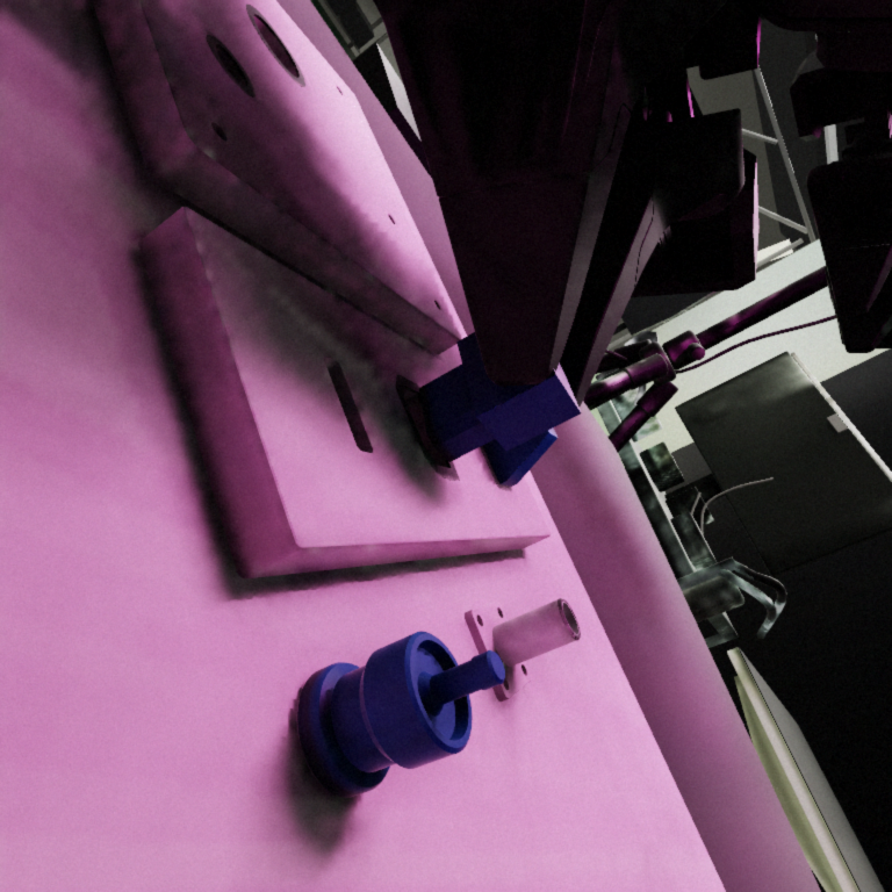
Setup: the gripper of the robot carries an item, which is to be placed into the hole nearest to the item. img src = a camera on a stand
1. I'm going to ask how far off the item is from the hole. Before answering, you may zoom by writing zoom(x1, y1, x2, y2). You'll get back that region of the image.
zoom(370, 340, 540, 510)
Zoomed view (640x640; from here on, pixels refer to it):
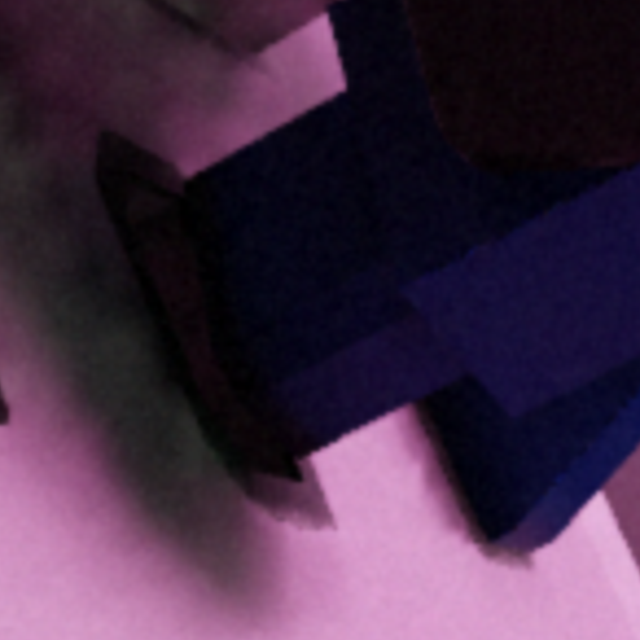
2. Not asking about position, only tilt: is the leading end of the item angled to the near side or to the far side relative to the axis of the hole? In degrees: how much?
0.4° to the near side
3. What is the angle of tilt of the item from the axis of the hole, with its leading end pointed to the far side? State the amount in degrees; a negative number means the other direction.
-0.4
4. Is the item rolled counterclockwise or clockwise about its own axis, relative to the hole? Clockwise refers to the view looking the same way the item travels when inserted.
clockwise
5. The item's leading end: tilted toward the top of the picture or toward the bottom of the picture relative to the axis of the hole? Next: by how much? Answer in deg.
1.0° up
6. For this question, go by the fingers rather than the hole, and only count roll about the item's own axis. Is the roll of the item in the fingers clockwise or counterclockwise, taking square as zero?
clockwise
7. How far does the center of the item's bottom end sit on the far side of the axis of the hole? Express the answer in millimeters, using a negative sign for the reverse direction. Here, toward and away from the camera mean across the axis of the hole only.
-1
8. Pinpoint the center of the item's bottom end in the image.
(236, 305)
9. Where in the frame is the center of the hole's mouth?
(206, 323)
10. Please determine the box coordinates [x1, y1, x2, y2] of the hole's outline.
[125, 172, 299, 481]
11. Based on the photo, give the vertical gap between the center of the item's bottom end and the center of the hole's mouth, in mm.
2
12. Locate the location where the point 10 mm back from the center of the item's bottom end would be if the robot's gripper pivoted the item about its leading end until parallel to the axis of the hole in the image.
(398, 214)
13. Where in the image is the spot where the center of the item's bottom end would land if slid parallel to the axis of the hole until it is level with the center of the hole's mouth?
(201, 325)
